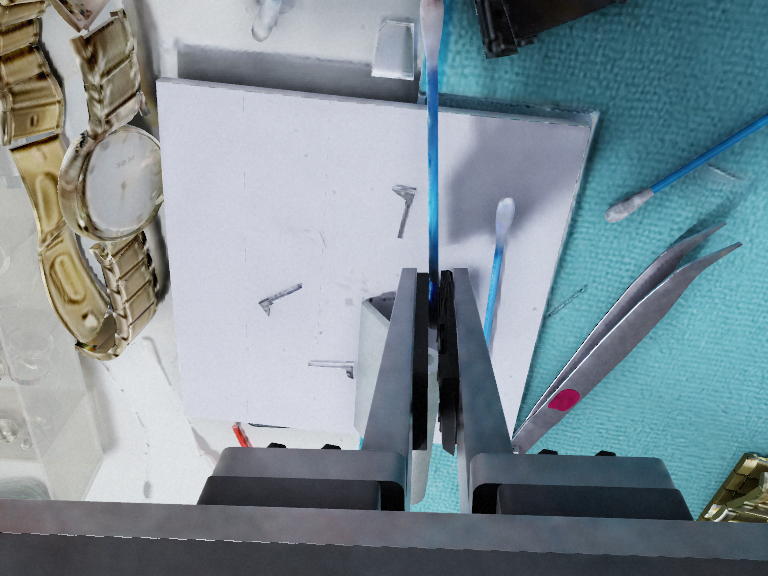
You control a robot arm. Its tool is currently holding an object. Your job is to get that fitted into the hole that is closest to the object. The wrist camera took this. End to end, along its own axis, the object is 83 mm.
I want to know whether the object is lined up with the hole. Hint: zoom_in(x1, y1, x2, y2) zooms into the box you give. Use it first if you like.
zoom_in(350, 220, 560, 430)
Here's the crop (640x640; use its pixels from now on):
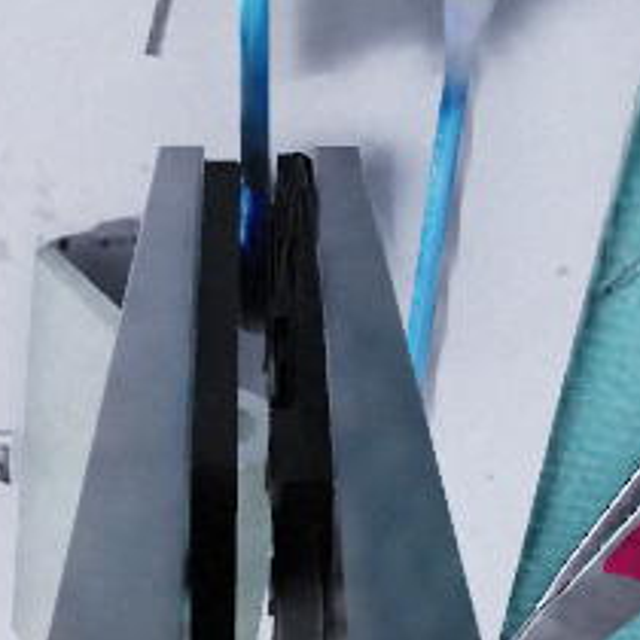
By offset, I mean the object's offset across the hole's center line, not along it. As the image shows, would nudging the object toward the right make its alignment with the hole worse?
Yes
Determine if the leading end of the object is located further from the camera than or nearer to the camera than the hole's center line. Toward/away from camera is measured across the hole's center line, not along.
Nearer
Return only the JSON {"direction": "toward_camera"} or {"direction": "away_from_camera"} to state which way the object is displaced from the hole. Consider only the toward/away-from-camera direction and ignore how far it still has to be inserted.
{"direction": "toward_camera"}
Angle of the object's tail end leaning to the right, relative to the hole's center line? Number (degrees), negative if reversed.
-6
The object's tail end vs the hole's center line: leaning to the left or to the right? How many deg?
Left, 6 degrees
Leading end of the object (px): [257, 331]
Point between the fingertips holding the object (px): [257, 256]
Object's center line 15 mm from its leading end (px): [256, 177]
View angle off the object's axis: 59 degrees
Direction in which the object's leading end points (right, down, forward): [0.04, 0.88, 0.47]
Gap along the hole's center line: 11 mm
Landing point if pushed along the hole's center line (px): [243, 435]
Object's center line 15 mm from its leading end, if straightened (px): [276, 182]
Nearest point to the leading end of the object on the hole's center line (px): [235, 319]
